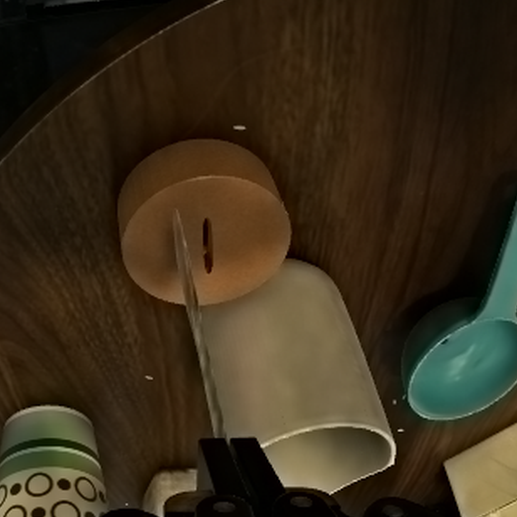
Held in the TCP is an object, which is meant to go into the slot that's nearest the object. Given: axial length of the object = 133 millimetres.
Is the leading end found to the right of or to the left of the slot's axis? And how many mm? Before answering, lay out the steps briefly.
Leading end at (178, 242), slot at (208, 246)
Gap along the axis ≈ 8.2 mm
Pushed straight in, it lands at (176, 229)
Its miss has a component of 27.2 px to the left
Scale that way ≈ 2.43 px/mm
Offset = 27.2 / 2.43 = 11.2 mm
Answer: 11.2 mm left

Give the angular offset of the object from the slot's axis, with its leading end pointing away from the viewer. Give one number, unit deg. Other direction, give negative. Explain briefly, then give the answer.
Leading end at (178, 242)
50 mm back along its center line: (195, 318)
If it were straight, that would be at (197, 336)
The difference has a component of 16.5 px toward the viewer
At about 1.94 px/mm, that's 16.5 / 1.94 = 8.5 mm
Its tail end leans asin(8.5 / 50) = 10° that way, so its leading end points away from the viewer
Answer: 10

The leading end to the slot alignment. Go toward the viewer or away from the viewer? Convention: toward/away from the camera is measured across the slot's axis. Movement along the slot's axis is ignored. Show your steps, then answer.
Leading end at (178, 242), slot at (208, 246)
Gap along the axis ≈ 8.2 mm
Pushed straight in, it lands at (176, 229)
Its miss has a component of 23.9 px toward the viewer
Scale that way ≈ 1.82 px/mm
Offset = 23.9 / 1.82 = 13.1 mm
Answer: Away
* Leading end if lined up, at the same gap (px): (211, 259)
